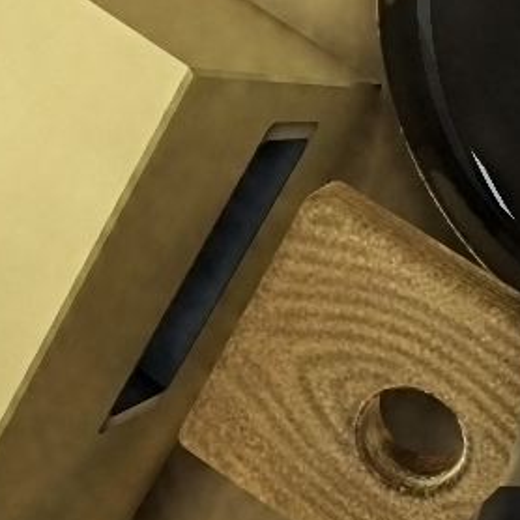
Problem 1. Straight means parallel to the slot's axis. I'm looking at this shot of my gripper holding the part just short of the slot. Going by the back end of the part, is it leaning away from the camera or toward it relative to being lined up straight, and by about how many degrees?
Away from the camera, 5°
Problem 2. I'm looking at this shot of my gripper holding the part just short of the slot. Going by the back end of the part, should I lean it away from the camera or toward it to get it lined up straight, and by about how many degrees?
Toward the camera, 5°
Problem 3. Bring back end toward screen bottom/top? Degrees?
Toward screen bottom, 3°
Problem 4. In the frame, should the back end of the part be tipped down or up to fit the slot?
down
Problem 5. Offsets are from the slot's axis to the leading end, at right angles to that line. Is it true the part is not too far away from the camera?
Yes
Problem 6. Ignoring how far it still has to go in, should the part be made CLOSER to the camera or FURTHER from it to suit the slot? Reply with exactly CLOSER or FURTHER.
FURTHER
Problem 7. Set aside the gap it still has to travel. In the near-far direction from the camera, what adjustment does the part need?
Move it farther from the camera.
